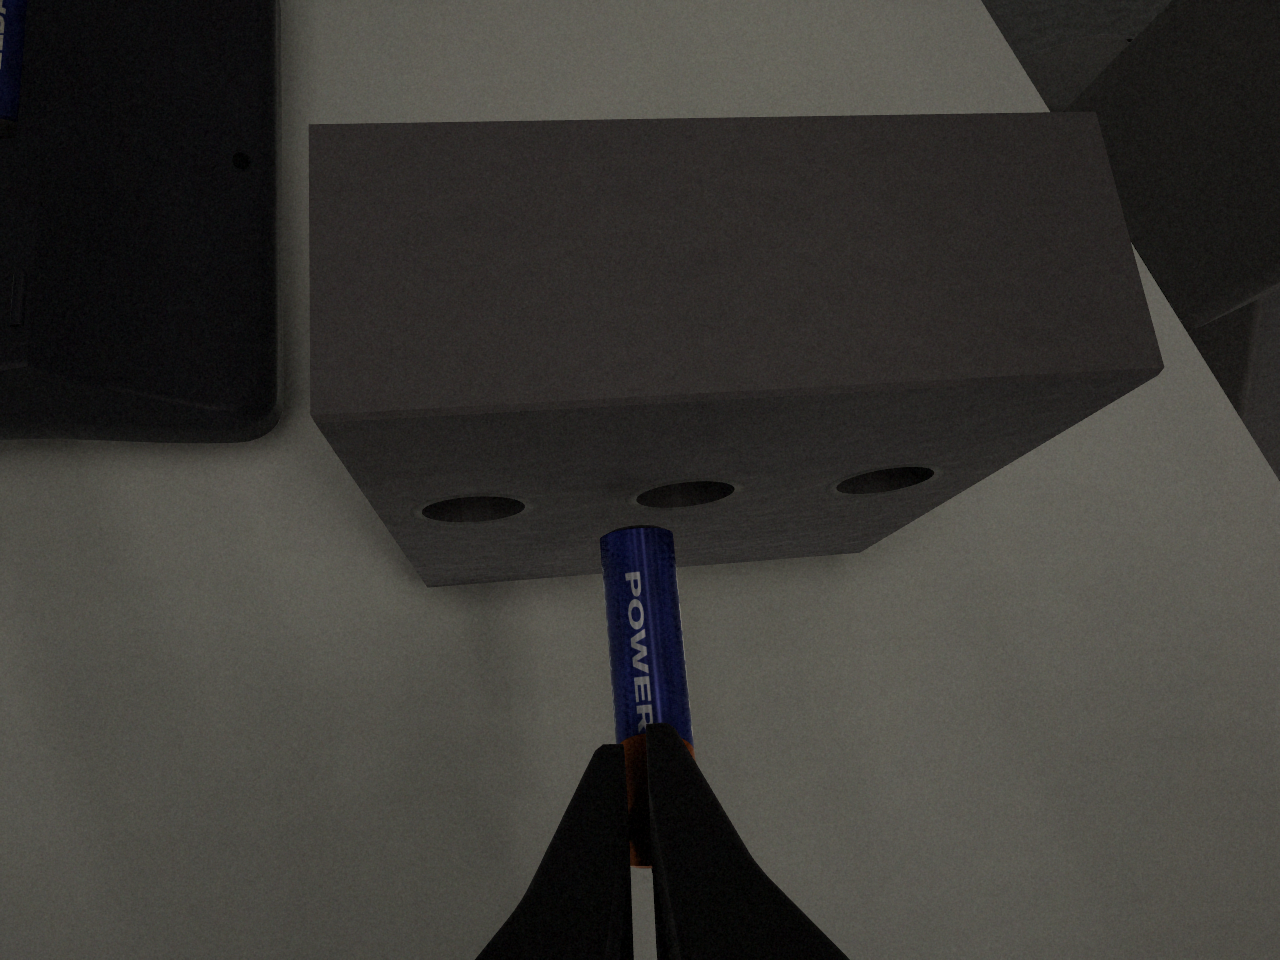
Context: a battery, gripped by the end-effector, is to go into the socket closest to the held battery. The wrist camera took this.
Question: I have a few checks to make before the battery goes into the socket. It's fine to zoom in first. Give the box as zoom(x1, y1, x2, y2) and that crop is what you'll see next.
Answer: zoom(410, 350, 850, 790)
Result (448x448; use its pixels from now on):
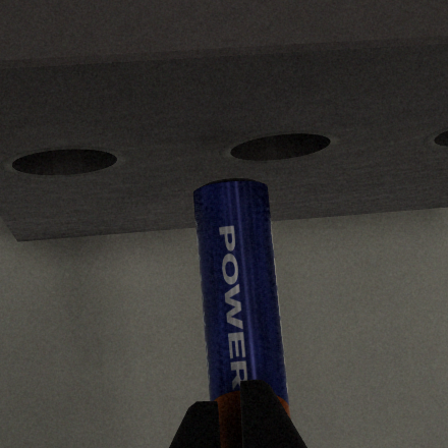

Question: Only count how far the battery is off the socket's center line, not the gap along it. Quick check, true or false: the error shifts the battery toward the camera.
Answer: True

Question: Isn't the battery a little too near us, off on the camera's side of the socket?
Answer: Yes

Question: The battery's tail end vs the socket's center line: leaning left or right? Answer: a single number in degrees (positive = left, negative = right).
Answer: 0.6

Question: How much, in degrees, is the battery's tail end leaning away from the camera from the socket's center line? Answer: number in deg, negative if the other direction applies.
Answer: -0.6

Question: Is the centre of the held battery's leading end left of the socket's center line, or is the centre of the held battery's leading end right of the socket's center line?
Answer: Left

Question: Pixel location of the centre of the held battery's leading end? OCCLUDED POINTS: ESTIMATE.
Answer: [229, 184]

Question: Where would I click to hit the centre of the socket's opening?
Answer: [280, 147]

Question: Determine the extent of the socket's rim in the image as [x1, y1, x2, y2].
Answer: [230, 133, 330, 160]

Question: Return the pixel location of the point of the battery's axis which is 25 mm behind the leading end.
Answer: [246, 370]

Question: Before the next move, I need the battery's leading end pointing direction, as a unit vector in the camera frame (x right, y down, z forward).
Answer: [-0.09, -0.96, 0.27]

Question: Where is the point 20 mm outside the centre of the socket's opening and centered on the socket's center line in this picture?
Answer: [296, 284]

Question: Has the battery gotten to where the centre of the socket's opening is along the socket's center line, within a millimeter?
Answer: No

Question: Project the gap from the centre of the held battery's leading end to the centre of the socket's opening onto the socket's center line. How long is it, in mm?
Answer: 6 mm

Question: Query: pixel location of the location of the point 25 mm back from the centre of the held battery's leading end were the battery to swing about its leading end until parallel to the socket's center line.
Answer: [248, 370]

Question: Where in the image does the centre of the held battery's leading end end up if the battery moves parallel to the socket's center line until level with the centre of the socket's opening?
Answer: [225, 140]

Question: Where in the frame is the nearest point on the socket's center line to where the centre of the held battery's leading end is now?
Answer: [285, 189]
